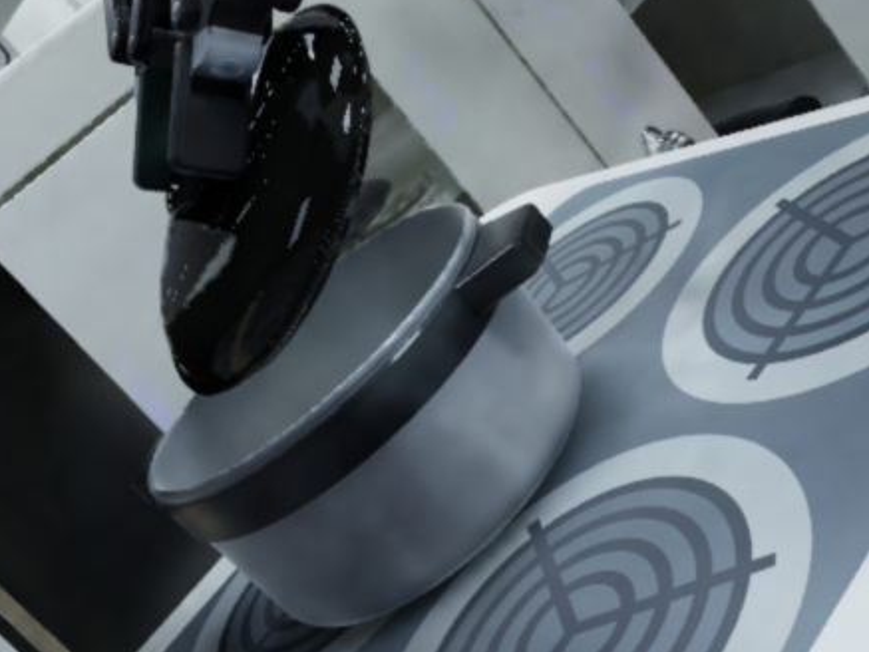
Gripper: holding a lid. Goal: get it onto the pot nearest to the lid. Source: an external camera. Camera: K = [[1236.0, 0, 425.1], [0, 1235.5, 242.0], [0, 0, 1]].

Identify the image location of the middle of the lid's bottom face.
(271, 201)
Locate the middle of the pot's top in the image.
(305, 339)
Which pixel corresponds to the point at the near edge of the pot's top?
(340, 388)
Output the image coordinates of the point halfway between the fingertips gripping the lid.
(188, 182)
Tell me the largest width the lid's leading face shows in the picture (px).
379 px
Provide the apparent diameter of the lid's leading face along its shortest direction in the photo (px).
143 px
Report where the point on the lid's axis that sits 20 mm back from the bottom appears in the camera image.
(212, 180)
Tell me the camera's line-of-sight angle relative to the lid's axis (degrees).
68 degrees
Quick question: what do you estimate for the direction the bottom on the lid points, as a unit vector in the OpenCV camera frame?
[0.82, 0.29, 0.49]
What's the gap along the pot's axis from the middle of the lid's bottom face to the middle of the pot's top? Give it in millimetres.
34 mm
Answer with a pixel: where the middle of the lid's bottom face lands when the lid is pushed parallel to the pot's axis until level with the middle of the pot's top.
(343, 282)
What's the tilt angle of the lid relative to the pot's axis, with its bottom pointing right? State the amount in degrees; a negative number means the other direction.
28
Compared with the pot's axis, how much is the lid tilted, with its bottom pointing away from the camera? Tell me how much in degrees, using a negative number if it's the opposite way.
16
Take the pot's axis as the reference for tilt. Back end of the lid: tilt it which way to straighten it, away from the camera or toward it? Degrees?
Away from the camera, 16°
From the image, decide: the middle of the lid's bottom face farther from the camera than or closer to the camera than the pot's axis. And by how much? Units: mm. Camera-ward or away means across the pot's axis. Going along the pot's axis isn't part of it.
Unclear from this view: somewhere between 16 mm farther and 27 mm farther. I'd look again from closer, or from another side.
